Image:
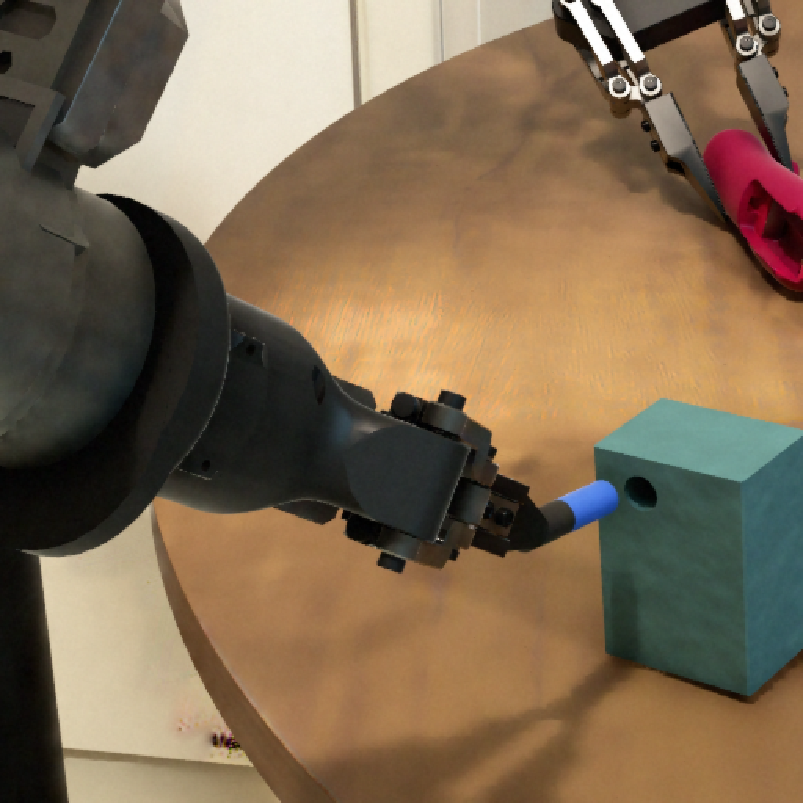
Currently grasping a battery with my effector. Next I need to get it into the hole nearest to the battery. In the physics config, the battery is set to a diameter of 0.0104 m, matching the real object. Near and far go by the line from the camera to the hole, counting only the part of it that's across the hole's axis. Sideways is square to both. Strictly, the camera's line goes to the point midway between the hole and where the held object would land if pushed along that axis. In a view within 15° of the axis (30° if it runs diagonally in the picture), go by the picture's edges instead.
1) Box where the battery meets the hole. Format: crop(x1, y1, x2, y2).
crop(490, 430, 680, 620)
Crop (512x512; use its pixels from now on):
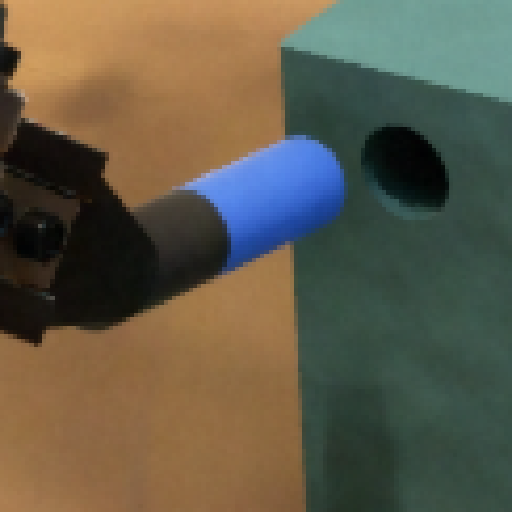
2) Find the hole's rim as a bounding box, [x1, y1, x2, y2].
[361, 125, 448, 220]
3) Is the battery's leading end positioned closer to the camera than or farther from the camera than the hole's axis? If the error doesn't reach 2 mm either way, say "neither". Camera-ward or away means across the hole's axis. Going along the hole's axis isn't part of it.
farther
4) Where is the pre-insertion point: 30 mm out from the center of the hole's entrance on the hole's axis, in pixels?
[252, 287]
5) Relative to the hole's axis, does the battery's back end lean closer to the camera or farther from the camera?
closer
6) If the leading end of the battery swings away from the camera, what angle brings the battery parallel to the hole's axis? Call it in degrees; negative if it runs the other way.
-7
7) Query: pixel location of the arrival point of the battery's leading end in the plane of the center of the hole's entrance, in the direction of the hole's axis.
[351, 150]
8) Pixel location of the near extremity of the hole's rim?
[436, 150]
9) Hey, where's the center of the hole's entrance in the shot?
[404, 173]
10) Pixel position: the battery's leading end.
[312, 179]
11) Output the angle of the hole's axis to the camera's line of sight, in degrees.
42
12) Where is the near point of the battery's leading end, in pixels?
[343, 157]
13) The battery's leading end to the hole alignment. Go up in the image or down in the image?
down
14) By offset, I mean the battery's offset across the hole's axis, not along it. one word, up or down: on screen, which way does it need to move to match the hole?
down
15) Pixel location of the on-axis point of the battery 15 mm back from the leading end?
[237, 214]
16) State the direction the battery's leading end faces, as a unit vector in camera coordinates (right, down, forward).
[0.60, -0.22, 0.77]
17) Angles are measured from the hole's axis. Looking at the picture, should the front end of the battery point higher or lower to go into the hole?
higher
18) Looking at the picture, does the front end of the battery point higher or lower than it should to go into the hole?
lower
